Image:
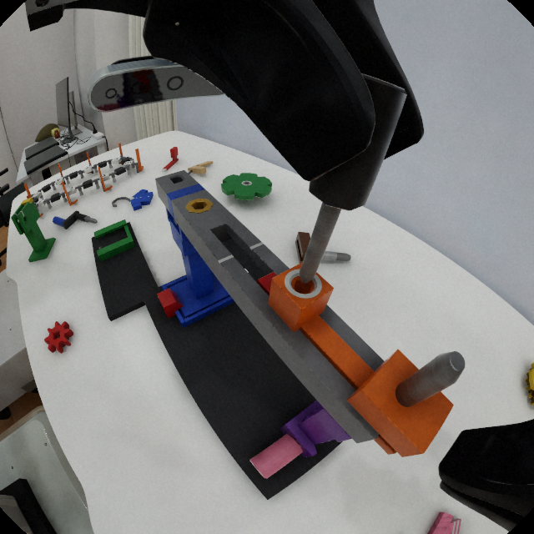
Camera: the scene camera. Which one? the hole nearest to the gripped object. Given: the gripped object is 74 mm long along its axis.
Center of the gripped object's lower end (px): [303, 281]
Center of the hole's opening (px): [303, 282]
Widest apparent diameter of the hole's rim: 25 px
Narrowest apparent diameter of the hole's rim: 19 px
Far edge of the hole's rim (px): [305, 274]
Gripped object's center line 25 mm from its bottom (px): [321, 233]
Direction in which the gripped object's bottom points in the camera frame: [-0.12, 0.65, 0.75]
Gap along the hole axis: 0.7 mm
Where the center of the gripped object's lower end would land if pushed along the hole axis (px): [303, 282]
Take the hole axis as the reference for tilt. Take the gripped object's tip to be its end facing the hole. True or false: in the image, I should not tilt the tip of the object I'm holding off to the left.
True
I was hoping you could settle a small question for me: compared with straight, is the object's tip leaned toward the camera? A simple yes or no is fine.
No
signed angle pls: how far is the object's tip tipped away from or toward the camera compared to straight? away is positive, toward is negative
+2.0°
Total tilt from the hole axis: 3.9°
